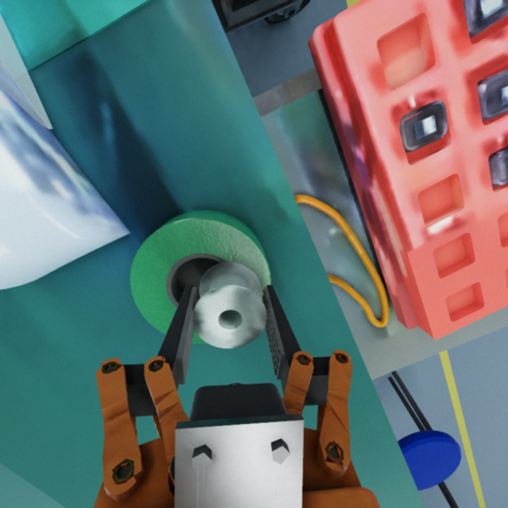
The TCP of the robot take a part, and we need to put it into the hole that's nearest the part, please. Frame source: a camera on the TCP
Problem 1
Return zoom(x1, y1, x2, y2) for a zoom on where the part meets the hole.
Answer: zoom(130, 180, 330, 380)
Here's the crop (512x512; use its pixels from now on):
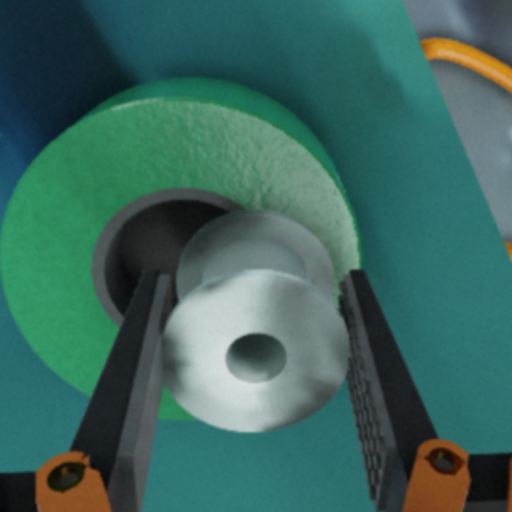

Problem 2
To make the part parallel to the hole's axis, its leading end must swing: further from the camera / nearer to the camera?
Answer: further

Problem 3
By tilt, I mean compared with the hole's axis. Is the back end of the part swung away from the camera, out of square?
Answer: Yes

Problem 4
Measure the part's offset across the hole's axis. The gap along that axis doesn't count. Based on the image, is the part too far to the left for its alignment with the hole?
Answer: No
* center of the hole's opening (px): [186, 274]
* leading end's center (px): [256, 279]
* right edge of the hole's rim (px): [265, 281]
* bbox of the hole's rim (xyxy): [104, 199, 266, 342]
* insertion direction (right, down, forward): [-0.09, -0.32, 0.94]
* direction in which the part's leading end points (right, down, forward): [-0.09, -0.38, 0.92]
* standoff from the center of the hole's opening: 3 mm
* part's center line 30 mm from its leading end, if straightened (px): [256, 330]
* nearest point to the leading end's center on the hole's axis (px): [185, 278]
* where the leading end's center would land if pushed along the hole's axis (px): [256, 275]
